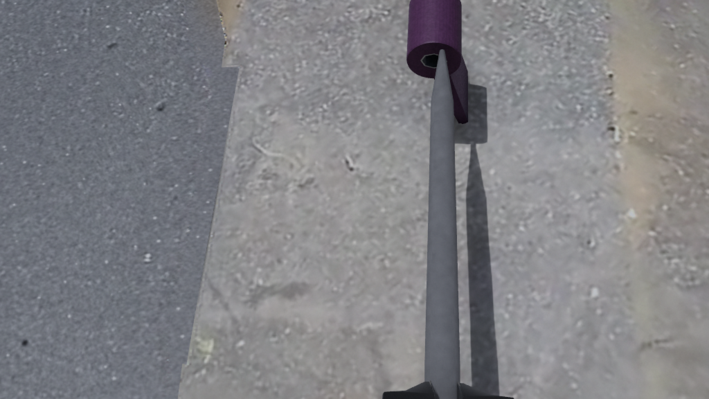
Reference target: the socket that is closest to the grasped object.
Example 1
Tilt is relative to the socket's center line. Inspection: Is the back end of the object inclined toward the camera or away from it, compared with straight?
The back end is inclined 4° toward the camera.

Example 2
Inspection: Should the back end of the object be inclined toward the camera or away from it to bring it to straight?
The back end should be inclined 4° away from the camera.

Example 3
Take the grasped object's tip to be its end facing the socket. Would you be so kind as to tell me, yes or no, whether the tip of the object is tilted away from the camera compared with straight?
Yes

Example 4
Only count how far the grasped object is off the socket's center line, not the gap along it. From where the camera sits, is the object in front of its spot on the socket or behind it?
in front

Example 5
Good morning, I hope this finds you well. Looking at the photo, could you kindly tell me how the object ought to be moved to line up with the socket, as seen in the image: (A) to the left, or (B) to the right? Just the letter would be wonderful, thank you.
A
